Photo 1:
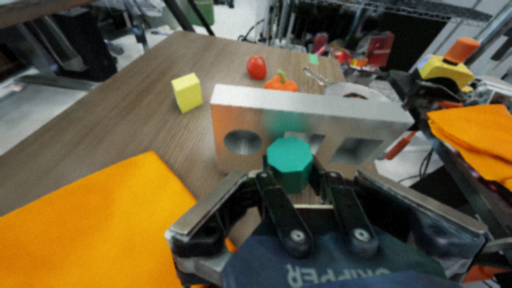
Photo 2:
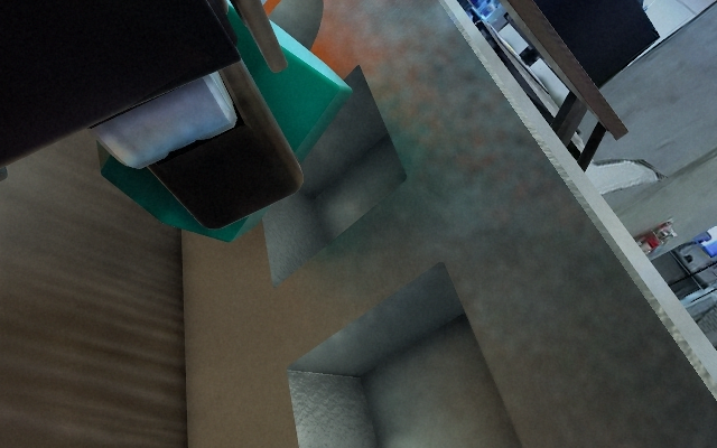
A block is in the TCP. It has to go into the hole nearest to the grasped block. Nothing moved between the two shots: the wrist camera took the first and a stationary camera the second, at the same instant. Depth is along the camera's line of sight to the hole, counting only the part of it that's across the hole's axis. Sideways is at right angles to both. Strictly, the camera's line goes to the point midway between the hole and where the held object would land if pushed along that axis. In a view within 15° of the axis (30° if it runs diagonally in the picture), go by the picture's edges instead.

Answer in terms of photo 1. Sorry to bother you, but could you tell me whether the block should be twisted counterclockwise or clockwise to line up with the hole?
Clockwise
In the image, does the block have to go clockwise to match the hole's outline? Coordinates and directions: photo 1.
Yes.
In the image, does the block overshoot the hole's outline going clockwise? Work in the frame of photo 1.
No.
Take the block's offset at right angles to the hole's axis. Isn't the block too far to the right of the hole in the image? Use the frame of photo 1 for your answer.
No
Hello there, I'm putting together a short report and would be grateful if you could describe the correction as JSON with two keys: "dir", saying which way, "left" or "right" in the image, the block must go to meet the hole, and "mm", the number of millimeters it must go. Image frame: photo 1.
{"dir": "right", "mm": 12.1}
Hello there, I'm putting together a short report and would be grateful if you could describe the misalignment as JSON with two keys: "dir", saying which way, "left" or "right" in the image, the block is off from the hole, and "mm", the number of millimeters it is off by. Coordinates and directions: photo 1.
{"dir": "left", "mm": 12.1}
